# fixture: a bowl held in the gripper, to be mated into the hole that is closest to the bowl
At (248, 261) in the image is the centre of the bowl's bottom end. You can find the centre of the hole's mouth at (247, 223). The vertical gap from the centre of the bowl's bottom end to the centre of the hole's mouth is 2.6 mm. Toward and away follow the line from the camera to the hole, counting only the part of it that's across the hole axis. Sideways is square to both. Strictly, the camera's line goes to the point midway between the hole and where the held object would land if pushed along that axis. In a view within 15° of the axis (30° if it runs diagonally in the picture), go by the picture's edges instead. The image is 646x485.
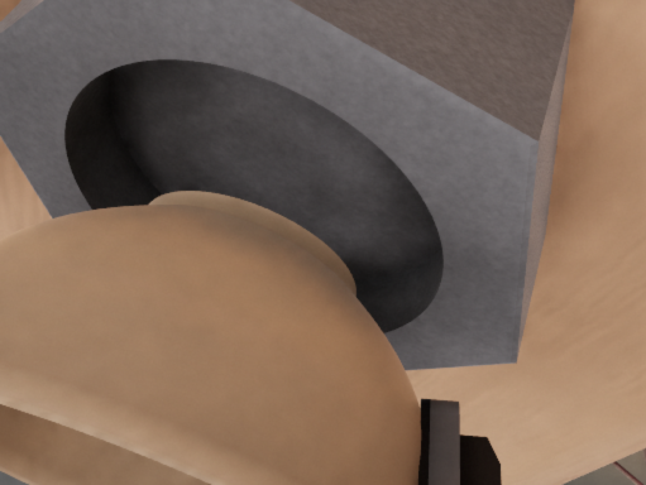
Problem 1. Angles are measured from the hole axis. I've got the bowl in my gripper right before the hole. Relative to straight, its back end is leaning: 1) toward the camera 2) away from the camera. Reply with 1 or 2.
2
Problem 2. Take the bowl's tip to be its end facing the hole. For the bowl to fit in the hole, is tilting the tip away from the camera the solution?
Yes
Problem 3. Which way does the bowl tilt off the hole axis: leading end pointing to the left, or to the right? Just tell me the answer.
left
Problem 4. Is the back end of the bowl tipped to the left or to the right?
right
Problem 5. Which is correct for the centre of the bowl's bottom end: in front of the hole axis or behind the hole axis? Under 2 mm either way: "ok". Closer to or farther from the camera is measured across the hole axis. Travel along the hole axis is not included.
behind
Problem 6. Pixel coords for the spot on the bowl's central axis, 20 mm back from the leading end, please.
(212, 343)
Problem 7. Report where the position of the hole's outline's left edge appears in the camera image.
(64, 129)
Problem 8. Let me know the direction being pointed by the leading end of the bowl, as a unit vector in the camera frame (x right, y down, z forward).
[0.32, -0.82, 0.48]
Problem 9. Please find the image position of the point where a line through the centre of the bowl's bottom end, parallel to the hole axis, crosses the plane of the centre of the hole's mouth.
(253, 252)
